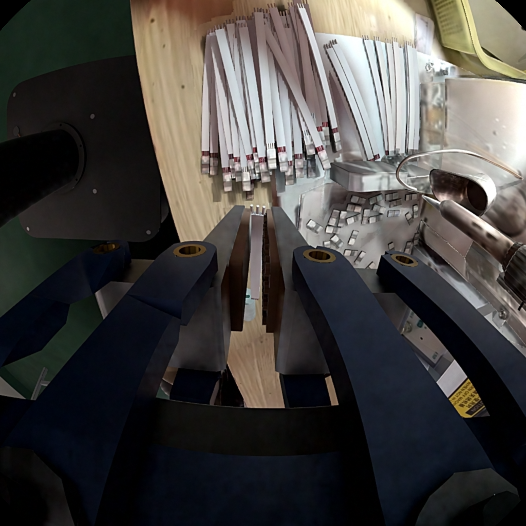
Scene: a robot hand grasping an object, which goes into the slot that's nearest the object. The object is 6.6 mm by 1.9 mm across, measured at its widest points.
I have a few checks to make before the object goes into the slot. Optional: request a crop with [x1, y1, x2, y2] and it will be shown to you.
[210, 250, 310, 350]
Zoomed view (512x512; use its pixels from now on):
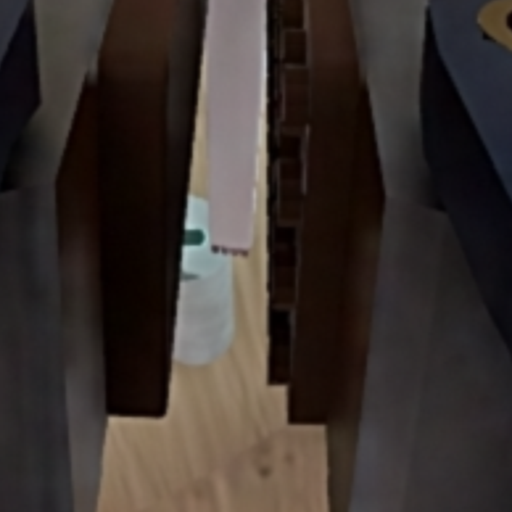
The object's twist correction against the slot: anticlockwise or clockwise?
The twist correction is anticlockwise.
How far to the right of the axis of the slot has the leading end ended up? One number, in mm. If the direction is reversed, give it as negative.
7
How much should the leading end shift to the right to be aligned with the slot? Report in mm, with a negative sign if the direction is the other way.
-7
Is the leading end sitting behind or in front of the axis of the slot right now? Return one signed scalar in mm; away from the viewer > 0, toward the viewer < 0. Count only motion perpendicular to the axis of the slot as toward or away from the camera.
-10
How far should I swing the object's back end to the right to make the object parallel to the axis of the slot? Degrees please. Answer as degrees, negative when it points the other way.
-1
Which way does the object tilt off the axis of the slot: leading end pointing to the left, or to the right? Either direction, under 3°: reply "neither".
neither
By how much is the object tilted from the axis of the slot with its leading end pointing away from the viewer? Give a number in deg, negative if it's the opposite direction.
2
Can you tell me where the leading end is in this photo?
(230, 251)
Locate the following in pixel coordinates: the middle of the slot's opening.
(182, 237)
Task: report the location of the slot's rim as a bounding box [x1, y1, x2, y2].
[160, 229, 205, 246]
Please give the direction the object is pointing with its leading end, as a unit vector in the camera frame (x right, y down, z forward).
[-0.04, 0.45, 0.89]
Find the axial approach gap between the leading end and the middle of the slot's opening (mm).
18 mm
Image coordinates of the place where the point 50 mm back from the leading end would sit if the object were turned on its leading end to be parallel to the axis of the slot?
(223, 101)
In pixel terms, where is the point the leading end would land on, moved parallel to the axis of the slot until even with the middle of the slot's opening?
(231, 289)
